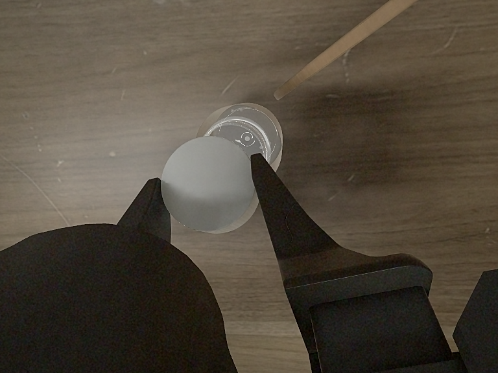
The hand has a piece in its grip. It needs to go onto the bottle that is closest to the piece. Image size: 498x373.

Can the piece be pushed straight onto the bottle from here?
No. Tilt the piece's tail end 3° to the right and 23° toward the bottom of the picture, pivoting on its leading end. Shift the piece 0.004 m to the right and 0.012 m toward the top of the picture. Then slide it straight on.
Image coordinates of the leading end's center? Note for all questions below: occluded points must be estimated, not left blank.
[217, 189]
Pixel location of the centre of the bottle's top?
[231, 157]
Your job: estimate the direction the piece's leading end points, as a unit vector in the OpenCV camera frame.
[0.13, 0.16, 0.98]
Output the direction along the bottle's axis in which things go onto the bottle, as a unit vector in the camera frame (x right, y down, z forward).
[0.09, -0.23, 0.97]
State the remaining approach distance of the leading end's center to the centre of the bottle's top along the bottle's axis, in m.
Unclear from nearly end-on: roughly 0.007 to 0.025 m. A side view would settle it.
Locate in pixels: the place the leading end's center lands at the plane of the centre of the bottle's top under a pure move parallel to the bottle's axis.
[222, 182]
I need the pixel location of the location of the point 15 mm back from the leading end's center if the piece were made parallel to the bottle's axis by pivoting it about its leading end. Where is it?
[210, 199]
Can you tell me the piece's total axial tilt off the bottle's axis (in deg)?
23°
